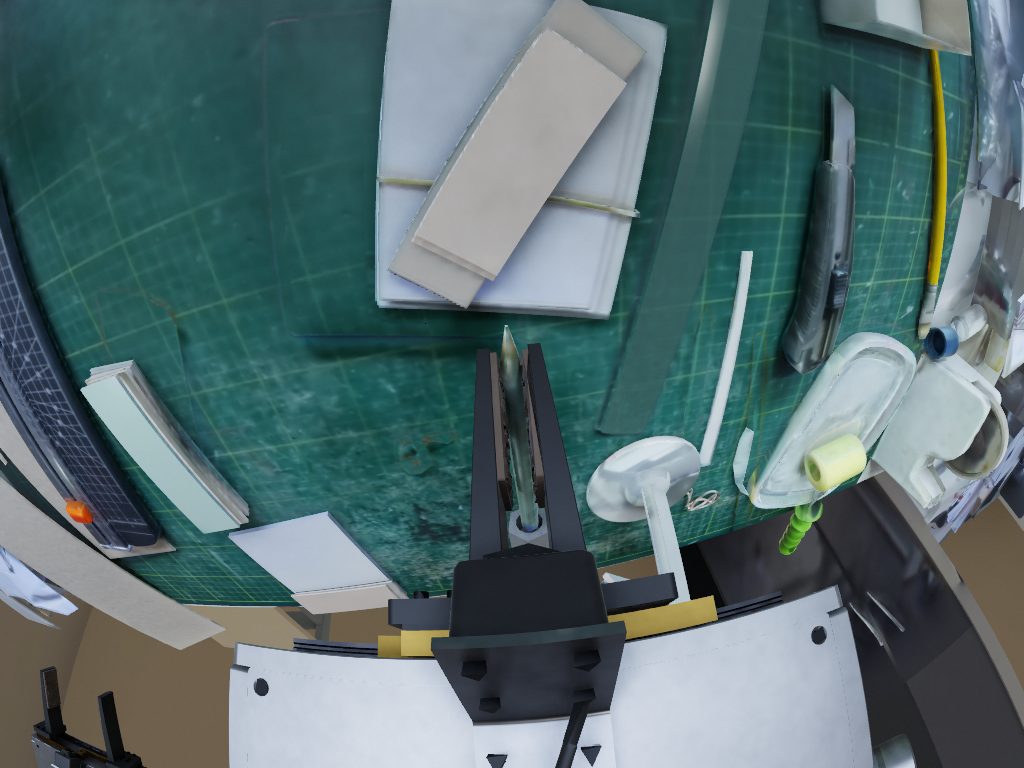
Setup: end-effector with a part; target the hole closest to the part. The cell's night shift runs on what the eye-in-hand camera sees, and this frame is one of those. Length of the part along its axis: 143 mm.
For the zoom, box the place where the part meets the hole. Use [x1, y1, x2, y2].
[470, 450, 570, 550]
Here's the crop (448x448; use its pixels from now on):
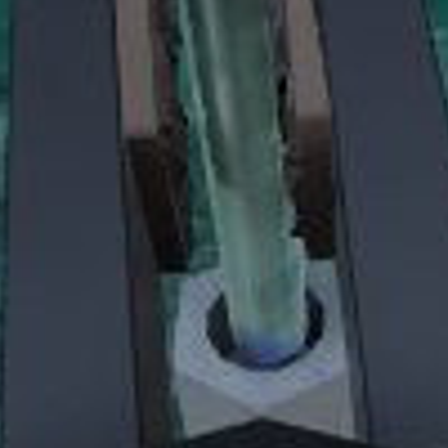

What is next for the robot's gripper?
Tilt the part's back end 11° away from the camera, pivoting on its leading end. Move the part 2 mm away from the camera. Then slide it straight in.

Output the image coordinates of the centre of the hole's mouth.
(265, 322)

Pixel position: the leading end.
(270, 332)

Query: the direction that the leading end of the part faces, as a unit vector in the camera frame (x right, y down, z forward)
[0.08, 0.67, 0.74]

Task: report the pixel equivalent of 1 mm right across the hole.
7.9

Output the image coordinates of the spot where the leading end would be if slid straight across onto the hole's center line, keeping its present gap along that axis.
(264, 317)

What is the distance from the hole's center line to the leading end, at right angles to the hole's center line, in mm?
3
